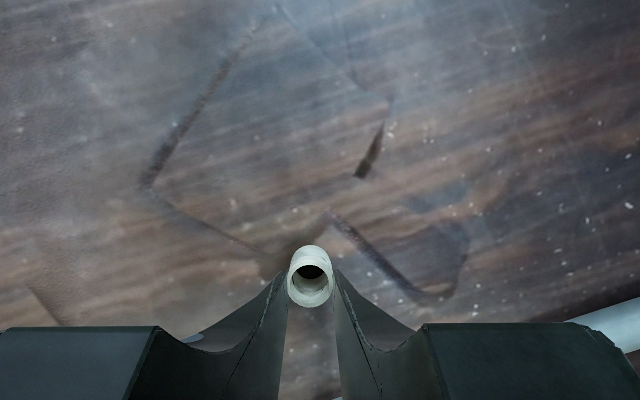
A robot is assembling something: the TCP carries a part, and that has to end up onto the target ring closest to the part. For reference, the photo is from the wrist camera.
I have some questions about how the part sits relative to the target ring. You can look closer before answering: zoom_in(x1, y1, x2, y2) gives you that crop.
zoom_in(260, 230, 360, 330)
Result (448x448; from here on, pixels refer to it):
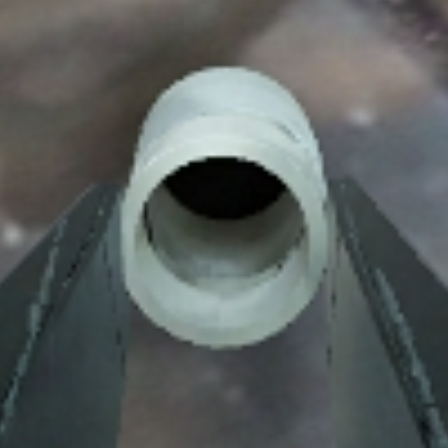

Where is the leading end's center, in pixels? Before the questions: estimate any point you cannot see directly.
(224,212)

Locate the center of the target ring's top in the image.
(227,203)

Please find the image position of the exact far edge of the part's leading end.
(221,312)

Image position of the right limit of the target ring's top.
(326,206)

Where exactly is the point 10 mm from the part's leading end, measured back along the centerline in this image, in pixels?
(222,241)

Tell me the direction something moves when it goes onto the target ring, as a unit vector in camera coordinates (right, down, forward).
[-0.02, -0.12, 0.99]

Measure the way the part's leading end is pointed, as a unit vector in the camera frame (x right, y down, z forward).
[0.00, -0.04, 1.00]

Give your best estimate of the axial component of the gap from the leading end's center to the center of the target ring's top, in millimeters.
2 mm

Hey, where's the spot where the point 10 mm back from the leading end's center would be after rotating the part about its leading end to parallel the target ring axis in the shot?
(223,249)

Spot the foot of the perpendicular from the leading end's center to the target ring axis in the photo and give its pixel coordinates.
(226,210)

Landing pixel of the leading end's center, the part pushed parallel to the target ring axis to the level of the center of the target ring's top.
(225,206)

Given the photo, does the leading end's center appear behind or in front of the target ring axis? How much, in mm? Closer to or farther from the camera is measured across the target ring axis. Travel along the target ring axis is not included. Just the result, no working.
0 mm

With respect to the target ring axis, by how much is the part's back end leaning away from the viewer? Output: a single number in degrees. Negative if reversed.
-5

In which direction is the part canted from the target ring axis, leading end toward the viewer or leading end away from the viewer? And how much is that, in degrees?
away, 5°
